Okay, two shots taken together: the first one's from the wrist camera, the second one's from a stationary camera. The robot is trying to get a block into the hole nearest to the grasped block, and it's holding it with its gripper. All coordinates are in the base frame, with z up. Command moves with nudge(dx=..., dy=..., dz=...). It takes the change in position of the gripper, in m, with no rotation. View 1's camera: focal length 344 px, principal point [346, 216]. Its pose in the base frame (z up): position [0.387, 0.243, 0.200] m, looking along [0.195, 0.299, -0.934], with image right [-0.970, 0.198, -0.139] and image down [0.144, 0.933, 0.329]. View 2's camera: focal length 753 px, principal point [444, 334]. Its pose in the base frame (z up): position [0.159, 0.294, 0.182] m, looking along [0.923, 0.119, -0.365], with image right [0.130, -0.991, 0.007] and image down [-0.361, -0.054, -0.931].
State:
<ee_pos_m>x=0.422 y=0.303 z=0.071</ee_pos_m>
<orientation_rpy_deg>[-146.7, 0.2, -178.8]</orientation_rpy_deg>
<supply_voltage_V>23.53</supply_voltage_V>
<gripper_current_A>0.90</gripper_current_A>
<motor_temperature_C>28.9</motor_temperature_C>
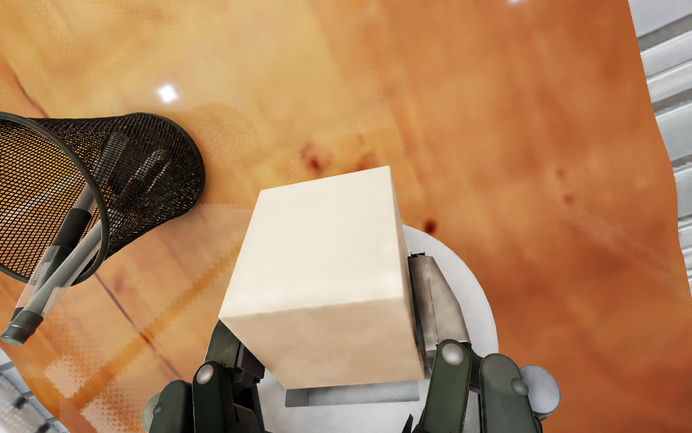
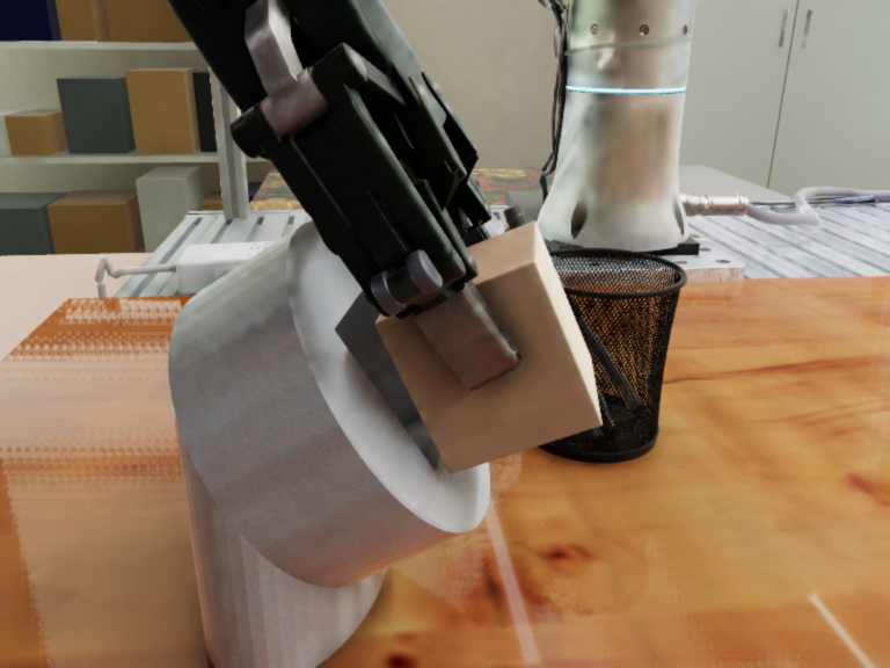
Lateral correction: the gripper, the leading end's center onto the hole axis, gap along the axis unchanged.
nudge(dx=0.005, dy=0.002, dz=0.002)
